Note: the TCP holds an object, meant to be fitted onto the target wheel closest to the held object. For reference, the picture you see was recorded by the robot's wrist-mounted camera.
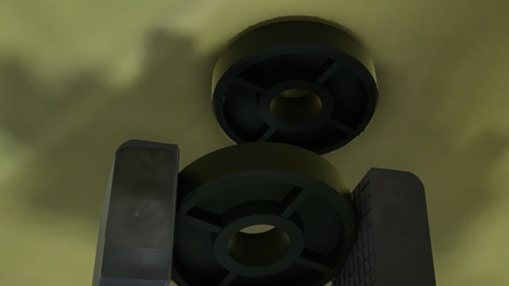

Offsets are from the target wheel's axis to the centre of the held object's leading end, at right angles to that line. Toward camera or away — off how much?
2 mm toward the camera.

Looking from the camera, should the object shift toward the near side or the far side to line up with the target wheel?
Far side

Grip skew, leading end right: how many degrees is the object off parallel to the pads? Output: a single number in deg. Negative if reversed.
0

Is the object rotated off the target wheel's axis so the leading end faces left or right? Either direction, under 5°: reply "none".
none

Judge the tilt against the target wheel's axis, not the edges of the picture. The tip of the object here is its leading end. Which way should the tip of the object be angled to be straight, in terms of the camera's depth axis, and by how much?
Toward the camera, 7°

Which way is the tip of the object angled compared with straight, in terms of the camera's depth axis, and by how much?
Away from the camera, 7°

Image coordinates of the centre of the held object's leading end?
(255, 212)

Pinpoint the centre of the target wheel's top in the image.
(295, 106)

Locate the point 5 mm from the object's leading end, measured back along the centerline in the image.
(258, 239)

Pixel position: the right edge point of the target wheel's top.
(379, 102)

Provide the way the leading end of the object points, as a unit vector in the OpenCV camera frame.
[-0.12, -0.59, 0.80]

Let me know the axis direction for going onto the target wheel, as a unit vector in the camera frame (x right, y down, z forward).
[-0.06, -0.69, 0.72]

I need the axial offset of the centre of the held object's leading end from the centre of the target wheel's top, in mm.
22 mm

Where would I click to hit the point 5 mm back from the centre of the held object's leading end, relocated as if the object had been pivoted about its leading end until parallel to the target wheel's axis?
(256, 243)

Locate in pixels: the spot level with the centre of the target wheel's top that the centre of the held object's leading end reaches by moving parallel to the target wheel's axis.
(253, 98)
